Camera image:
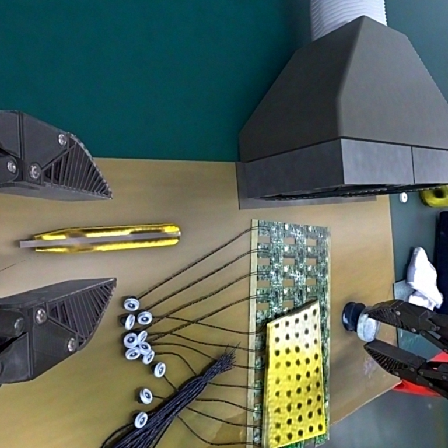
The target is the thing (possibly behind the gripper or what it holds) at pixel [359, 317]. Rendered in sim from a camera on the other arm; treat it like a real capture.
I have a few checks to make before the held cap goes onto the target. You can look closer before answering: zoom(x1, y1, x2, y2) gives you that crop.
zoom(320, 260, 420, 360)
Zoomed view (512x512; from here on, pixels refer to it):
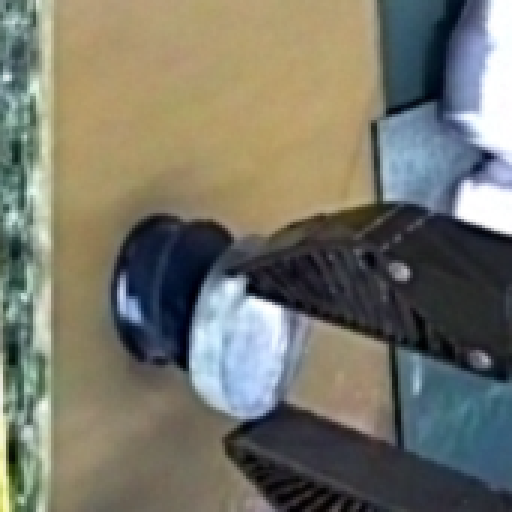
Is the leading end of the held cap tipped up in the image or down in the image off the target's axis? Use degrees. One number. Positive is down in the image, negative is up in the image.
-8
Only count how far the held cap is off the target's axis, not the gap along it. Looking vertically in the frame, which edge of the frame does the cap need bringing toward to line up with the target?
The top edge
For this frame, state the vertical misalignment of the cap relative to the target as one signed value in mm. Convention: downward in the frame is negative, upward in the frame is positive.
-4 mm
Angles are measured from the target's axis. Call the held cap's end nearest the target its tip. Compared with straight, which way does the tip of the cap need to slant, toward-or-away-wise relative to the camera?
Away from the camera
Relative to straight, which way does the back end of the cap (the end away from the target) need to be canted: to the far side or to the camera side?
Camera side
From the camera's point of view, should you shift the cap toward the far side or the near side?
The near side
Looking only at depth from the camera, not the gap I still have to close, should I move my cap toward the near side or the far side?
Toward the near side.
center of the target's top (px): [203, 296]
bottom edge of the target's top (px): [195, 375]
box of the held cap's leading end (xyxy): [189, 234, 283, 407]
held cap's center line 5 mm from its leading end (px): [255, 326]
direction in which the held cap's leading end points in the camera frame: [-0.63, -0.12, 0.76]
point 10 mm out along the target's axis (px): [238, 302]
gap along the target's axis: 9 mm
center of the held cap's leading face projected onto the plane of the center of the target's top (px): [206, 314]
